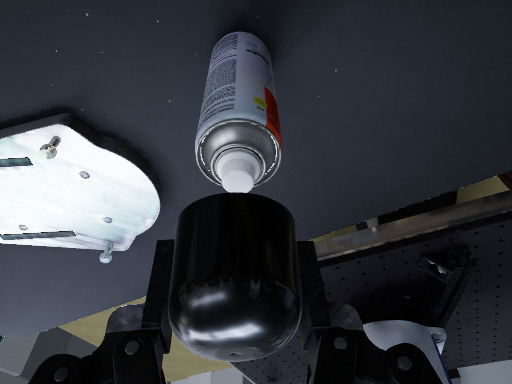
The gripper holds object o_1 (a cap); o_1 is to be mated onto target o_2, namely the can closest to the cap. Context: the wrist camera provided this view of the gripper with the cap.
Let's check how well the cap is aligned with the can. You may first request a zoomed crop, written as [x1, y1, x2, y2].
[50, 74, 360, 384]
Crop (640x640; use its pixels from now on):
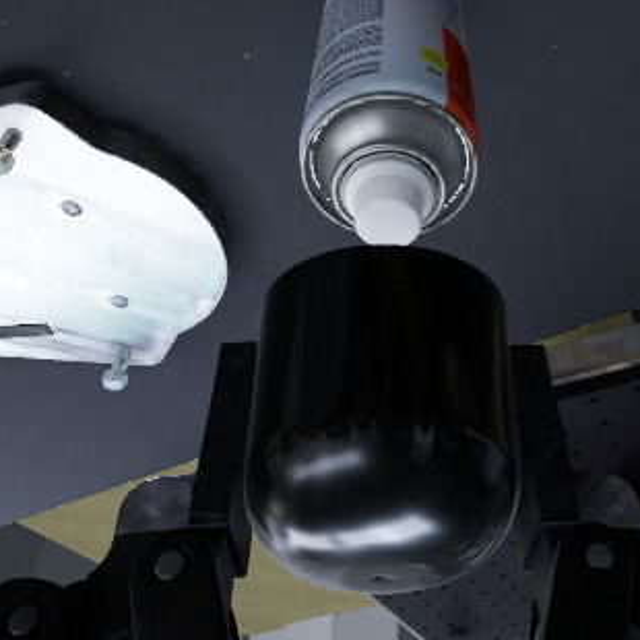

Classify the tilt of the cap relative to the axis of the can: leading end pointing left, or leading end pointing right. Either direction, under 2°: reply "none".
none

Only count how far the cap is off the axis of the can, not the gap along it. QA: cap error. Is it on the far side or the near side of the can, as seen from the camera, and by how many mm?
Near side, 5.6 mm

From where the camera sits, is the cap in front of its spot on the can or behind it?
in front

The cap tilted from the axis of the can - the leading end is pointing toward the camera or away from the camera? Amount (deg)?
toward, 7.6°

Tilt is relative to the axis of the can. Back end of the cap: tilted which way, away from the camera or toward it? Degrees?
Away from the camera, 7.6°
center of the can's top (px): (388, 226)
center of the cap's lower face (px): (384, 321)
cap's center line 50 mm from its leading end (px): (383, 564)
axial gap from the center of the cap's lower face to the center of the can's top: 37.8 mm
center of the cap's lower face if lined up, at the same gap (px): (385, 338)
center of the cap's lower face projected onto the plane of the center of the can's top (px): (387, 209)
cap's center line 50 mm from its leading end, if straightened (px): (378, 549)
